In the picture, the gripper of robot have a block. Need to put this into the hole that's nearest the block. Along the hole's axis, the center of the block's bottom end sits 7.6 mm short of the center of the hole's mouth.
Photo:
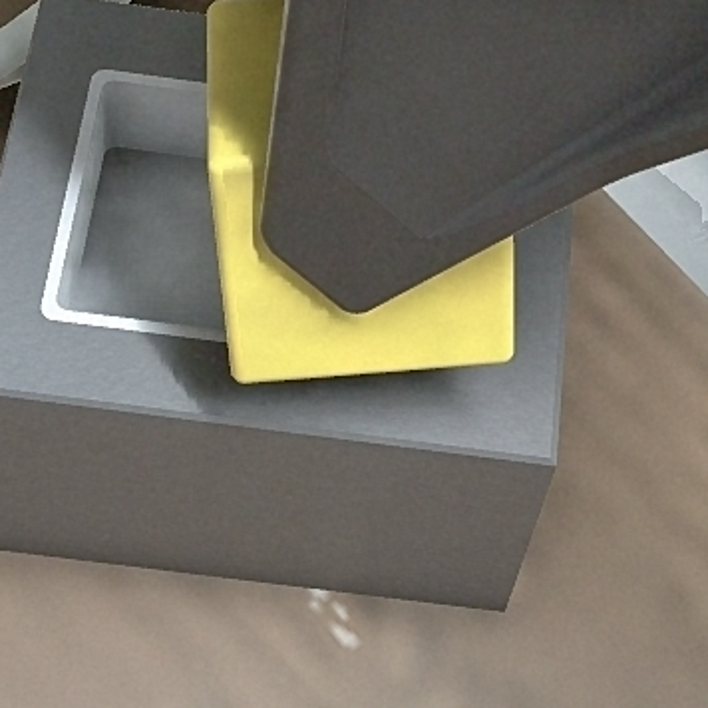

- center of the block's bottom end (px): (366, 286)

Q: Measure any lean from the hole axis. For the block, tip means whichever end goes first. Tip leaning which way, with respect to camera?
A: Toward the camera.

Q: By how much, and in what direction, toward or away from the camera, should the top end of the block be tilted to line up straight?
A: 19° toward the camera
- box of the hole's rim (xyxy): [53, 78, 367, 345]

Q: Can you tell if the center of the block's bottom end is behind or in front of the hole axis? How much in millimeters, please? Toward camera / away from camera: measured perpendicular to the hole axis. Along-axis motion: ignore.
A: 11.7 mm in front

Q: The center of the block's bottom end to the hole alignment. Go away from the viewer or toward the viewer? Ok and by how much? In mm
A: 11.7 mm away

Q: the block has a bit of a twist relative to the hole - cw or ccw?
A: ccw

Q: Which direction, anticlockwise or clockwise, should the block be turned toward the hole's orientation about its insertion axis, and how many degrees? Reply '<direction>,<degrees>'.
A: clockwise,9
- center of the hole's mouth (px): (216, 208)

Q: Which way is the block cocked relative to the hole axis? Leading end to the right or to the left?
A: right

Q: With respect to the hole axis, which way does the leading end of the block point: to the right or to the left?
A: right
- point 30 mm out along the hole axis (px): (224, 24)
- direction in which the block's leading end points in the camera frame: [0.01, 0.79, 0.62]

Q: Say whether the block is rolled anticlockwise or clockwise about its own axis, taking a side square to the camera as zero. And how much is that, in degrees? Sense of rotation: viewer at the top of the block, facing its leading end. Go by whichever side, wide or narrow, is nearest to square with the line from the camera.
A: 1° anticlockwise
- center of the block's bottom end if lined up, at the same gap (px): (218, 166)
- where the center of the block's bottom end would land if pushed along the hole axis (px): (359, 326)
